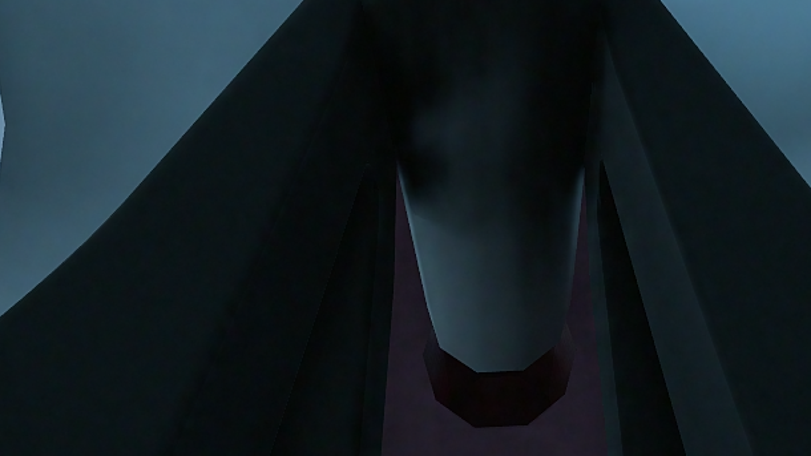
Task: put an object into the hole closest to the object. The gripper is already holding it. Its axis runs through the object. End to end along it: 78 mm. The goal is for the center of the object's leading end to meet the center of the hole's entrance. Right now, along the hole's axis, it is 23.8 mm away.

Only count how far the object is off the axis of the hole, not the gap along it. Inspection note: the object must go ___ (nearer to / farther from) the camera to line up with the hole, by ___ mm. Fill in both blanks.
Farther from, 3.3 mm
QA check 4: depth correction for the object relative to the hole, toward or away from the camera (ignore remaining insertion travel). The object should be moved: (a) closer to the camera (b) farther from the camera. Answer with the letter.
b
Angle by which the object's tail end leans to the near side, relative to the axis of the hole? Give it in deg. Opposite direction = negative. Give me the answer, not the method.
0
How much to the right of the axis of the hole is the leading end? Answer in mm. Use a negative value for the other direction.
-0.1
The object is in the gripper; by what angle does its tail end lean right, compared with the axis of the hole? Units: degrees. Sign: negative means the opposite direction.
-1
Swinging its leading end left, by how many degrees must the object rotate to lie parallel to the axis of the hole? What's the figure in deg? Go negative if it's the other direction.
+1
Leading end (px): (499, 303)
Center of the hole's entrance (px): (500, 351)
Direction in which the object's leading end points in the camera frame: [-0.06, 0.60, 0.80]
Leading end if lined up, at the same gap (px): (500, 276)
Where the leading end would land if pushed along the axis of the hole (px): (499, 376)
